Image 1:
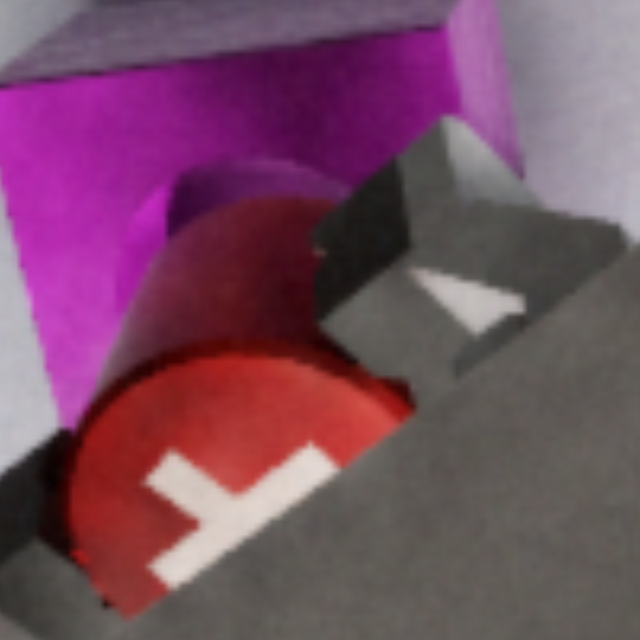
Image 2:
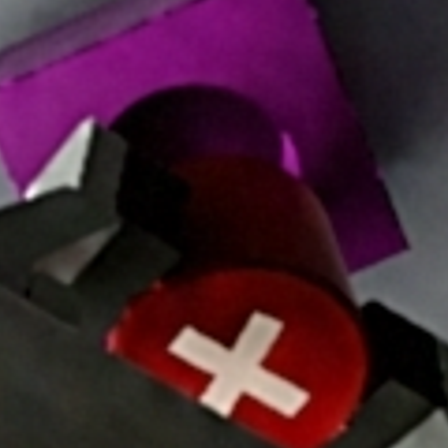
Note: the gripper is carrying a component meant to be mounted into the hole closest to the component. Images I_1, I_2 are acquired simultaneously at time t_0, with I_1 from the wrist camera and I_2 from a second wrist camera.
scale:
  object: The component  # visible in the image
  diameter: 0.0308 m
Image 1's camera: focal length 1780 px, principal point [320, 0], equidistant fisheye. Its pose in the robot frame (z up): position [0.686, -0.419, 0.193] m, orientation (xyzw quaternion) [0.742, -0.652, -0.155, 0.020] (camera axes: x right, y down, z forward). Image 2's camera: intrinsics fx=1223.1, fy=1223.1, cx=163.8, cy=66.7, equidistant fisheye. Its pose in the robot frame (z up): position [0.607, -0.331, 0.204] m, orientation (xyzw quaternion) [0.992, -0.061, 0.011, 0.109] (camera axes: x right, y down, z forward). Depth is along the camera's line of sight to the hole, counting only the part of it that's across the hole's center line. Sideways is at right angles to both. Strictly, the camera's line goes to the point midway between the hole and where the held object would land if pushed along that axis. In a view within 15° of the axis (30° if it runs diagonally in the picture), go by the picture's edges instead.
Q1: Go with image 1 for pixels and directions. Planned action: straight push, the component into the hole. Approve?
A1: Not yet. Tilt the component's back end 7° left, pivoting on its leading end. Shift the component 4.4 mm left and 4.5 mm farther from the camera. Then push it straight in.
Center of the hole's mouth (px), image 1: [263, 304]
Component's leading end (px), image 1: [293, 345]
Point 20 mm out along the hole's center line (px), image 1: [212, 390]
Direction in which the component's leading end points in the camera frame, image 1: [0.09, -0.26, 0.96]
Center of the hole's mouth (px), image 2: [194, 187]
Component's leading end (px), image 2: [222, 253]
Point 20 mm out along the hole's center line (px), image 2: [203, 234]
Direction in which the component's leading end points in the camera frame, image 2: [-0.03, -0.33, 0.94]
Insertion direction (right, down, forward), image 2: [-0.04, -0.22, 0.98]
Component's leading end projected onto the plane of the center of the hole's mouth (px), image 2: [215, 221]
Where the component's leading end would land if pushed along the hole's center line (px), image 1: [322, 291]
